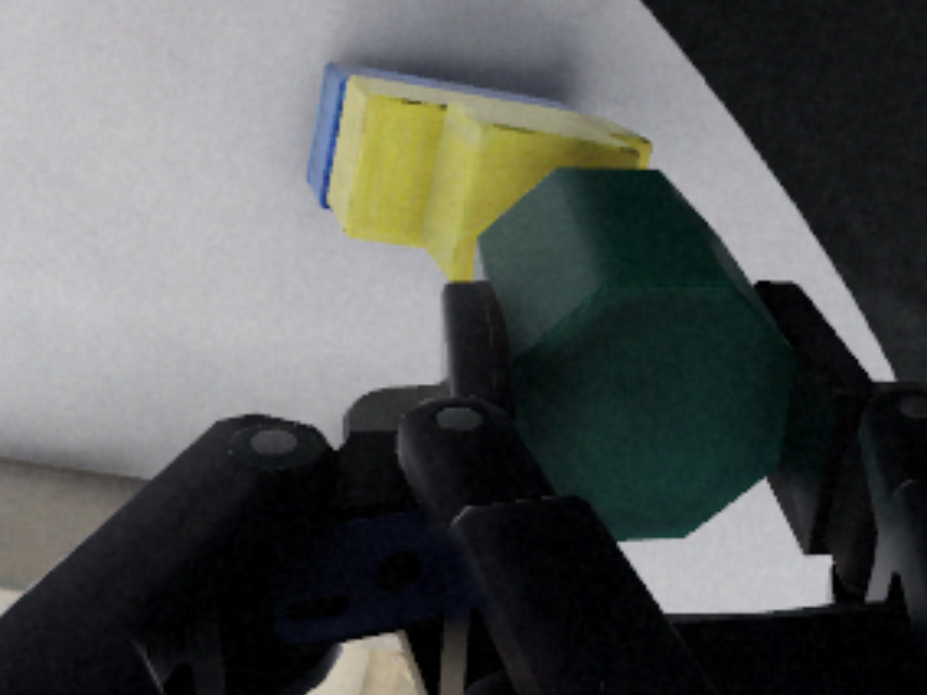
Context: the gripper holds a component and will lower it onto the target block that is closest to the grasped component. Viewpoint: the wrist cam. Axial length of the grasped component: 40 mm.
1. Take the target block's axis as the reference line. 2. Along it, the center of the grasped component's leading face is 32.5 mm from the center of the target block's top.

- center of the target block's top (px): (547, 218)
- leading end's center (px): (594, 282)
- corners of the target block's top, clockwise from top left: (483, 120), (646, 150), (606, 310), (445, 287)
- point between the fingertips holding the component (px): (616, 340)
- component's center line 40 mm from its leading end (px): (647, 420)
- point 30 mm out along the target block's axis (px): (604, 267)
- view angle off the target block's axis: 23 deg
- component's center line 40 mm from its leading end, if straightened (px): (700, 379)
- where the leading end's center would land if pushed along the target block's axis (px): (533, 228)
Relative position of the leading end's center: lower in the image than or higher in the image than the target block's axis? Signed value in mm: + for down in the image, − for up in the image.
+1.5
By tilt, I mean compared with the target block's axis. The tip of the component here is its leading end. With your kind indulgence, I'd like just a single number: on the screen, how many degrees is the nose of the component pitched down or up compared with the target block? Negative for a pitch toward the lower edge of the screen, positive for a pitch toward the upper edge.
+8°
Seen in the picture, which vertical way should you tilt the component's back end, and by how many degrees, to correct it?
Up, 8°
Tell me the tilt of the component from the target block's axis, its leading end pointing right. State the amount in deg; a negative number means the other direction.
+9
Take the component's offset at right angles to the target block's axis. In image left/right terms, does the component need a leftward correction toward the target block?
No
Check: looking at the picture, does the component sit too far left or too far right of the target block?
Too far left
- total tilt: 12 deg
